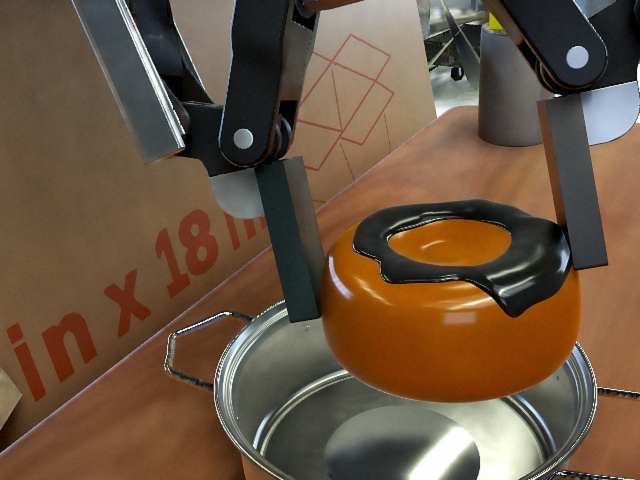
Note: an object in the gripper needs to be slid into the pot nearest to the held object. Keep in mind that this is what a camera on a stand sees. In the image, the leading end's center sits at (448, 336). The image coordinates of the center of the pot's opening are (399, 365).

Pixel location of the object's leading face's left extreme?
(331, 337)
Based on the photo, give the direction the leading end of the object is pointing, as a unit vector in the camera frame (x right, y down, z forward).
[0.09, 0.91, 0.41]
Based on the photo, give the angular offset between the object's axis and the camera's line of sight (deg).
58 deg
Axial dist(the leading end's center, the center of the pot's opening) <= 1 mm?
no
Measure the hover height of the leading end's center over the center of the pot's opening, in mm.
15.7 mm
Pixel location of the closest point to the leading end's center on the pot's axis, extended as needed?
(399, 316)
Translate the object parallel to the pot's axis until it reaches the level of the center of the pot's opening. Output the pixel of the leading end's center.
(447, 387)
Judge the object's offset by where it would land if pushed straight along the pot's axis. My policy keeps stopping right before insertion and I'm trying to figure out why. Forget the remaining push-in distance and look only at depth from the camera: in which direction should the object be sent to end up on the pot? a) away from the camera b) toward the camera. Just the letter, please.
a
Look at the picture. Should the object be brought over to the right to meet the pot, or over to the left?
left
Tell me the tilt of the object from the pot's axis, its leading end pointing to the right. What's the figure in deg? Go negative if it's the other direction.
2
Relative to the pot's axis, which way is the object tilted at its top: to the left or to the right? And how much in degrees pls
left, 2 deg
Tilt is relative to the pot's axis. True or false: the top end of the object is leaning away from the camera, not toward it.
True
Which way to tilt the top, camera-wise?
Toward the camera.
